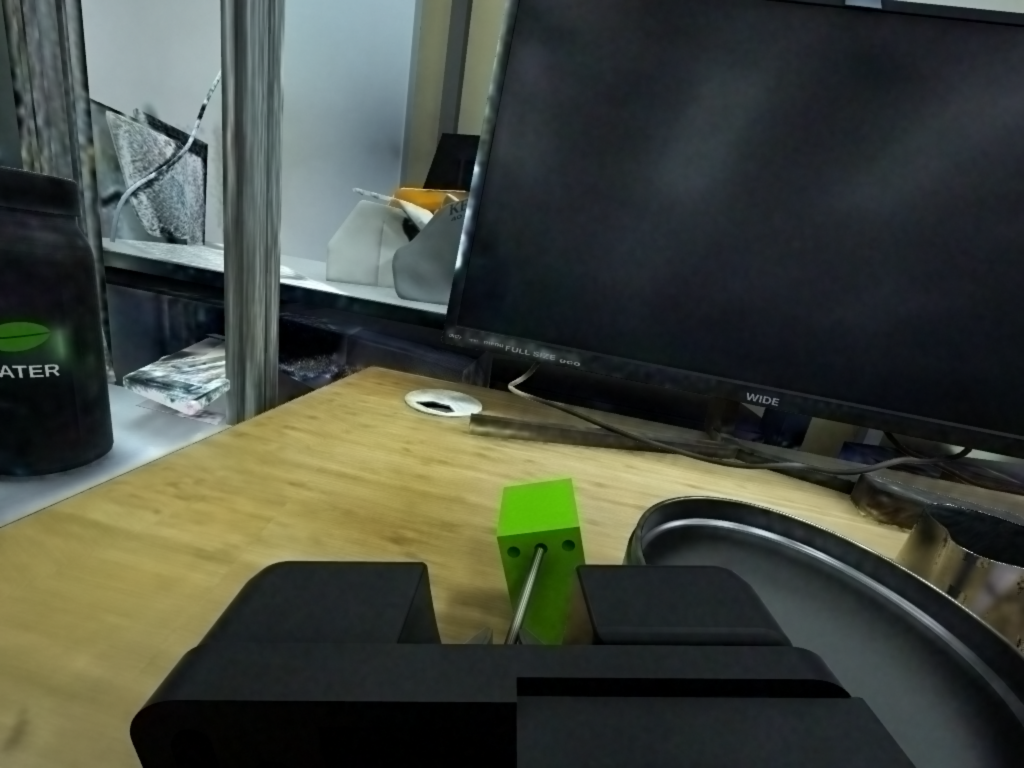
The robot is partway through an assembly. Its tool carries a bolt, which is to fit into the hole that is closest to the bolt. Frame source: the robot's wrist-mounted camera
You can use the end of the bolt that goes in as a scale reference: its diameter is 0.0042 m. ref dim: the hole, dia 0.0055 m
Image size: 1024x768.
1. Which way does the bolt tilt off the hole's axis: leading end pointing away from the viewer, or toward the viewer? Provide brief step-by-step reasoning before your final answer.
If it were straight, the bolt would be seen about 37° from end-on
It's seen about 55° from end-on
Its rear end leans 55 - 37 = 18° away from the viewer, so its leading end points toward the viewer
Answer: Toward
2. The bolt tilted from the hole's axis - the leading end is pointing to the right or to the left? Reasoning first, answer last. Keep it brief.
Leading end at (540, 549)
30 mm back along its center line: (518, 618)
If it were straight, that would be at (541, 604)
The difference has a component of 23.4 px to the left
At about 2.84 px/mm, that's 23.4 / 2.84 = 8.2 mm
Its rear end leans asin(8.2 / 30) = 16° that way, so its leading end points to the right
Answer: Right
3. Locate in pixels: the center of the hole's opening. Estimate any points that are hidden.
(540, 548)
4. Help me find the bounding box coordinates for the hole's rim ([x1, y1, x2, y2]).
[534, 543, 547, 554]
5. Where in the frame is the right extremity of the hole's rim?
(547, 548)
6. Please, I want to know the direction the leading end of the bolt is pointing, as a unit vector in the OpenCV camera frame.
[0.32, -0.51, 0.80]
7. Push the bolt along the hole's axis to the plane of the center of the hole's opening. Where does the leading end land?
(540, 548)
